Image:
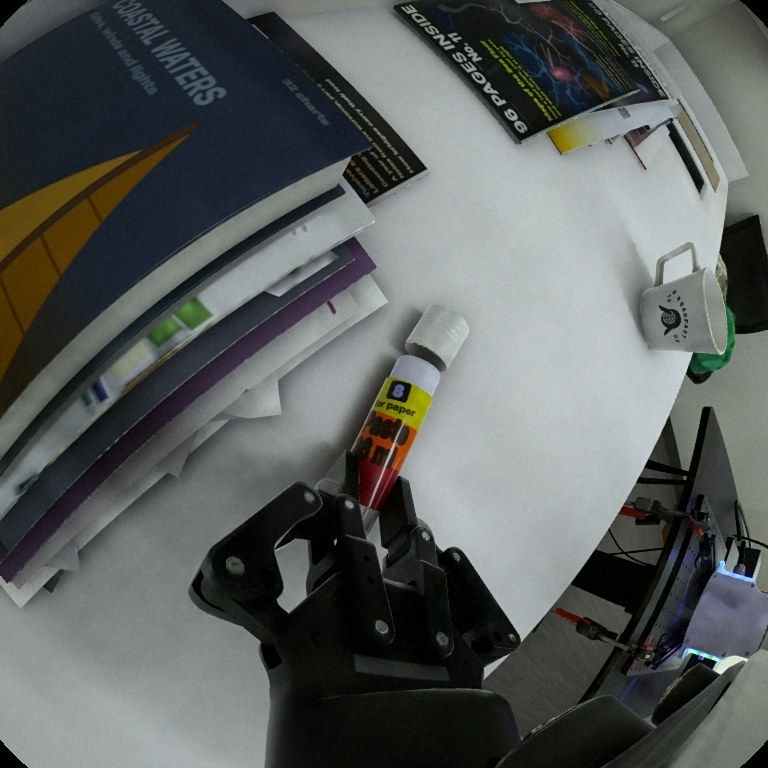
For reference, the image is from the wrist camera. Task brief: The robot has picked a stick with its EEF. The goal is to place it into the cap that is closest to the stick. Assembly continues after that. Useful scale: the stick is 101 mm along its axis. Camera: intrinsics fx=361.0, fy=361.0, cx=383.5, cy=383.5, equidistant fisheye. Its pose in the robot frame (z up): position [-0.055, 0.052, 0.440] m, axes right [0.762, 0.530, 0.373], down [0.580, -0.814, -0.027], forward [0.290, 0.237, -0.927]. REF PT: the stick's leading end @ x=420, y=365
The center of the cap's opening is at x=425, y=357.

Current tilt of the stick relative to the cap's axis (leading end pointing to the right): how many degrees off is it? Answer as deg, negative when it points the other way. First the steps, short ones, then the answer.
Leading end at x=420, y=365
50 mm back along its center line: x=383, y=444
If it were straight, that would be at x=374, y=438
The difference has a component of 10.6 px to the right
At about 1.82 px/mm, that's 10.6 / 1.82 = 5.8 mm
Its tail end leans asin(5.8 / 50) = 7° that way, so its leading end points to the left
So: -7
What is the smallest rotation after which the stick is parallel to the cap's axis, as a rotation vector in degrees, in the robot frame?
[1, 0, -7]
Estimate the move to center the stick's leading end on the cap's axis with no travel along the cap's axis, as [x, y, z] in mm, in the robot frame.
[-0.4, 0.0, 0.3]
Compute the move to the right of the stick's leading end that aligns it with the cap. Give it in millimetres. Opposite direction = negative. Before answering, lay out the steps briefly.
Leading end at x=420, y=365, cap at x=425, y=357
Gap along the axis ≈ 5.3 mm
Pushed straight in, it lands at x=425, y=358
Its miss has a component of 0.4 px to the right
Scale that way ≈ 1.72 px/mm
Offset = 0.4 / 1.72 = 0.2 mm
So: -0.2
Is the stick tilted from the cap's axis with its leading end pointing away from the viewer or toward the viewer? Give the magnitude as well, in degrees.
toward, 1°
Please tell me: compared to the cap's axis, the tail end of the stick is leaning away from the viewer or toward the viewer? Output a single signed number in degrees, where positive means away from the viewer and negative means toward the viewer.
1
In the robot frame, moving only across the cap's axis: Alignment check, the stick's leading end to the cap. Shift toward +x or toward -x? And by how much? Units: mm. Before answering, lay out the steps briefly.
Move to the right ≈ -0.3 mm, along [0.93, 0.00, 0.36]
Move away from the viewer ≈ -0.4 mm, along [0.36, 0.00, -0.93]
x: -0.3 × 0.93 + -0.4 × 0.36 = -0.4 mm
So: -x, 0.4 mm
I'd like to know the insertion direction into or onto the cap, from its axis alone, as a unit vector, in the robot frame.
[0.00, 1.00, 0.00]
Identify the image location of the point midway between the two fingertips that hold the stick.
x=367, y=476
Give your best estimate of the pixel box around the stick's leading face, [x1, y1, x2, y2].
[401, 354, 440, 375]
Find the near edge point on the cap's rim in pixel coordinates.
x=429, y=350
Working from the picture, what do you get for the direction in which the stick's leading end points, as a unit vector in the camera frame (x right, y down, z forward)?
[0.43, -0.88, 0.22]
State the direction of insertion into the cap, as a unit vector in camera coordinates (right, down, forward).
[0.53, -0.81, 0.24]
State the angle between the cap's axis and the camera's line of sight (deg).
69°
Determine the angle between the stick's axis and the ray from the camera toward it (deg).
72°
